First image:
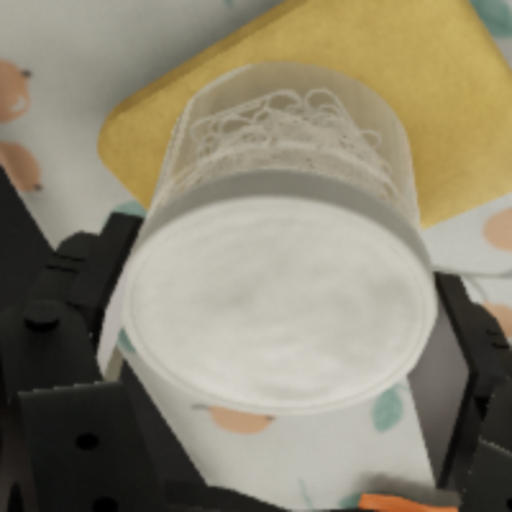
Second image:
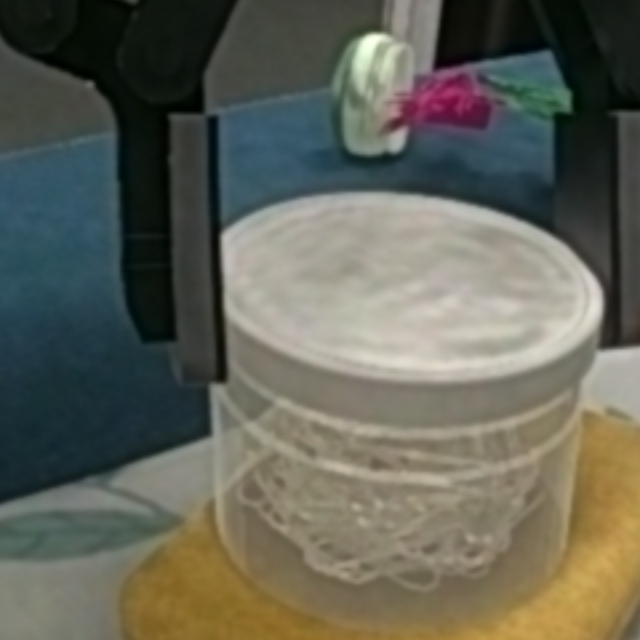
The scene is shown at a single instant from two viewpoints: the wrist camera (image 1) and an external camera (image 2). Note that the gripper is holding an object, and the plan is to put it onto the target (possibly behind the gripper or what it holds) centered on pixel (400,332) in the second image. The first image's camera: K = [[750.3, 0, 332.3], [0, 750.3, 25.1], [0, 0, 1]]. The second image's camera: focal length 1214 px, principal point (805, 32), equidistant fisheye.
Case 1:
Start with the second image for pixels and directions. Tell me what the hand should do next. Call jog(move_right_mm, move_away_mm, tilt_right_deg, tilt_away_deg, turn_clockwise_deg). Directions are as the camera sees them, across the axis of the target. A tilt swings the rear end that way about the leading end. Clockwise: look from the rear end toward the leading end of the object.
jog(0.0, -0.2, 0, 0, 0)
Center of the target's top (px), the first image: (281, 277)
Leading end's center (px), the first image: (281, 286)
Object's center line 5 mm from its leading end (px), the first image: (279, 306)
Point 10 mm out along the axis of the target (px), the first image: (278, 317)
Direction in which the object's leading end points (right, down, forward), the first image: [0.01, -0.49, 0.87]
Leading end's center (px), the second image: (402, 317)
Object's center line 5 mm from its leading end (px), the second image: (404, 289)
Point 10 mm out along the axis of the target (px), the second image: (405, 275)
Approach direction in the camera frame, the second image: [-0.19, 0.96, 0.22]
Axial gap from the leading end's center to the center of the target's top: 2.6 mm
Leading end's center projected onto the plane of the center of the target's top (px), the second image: (401, 332)
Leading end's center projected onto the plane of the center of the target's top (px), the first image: (282, 276)
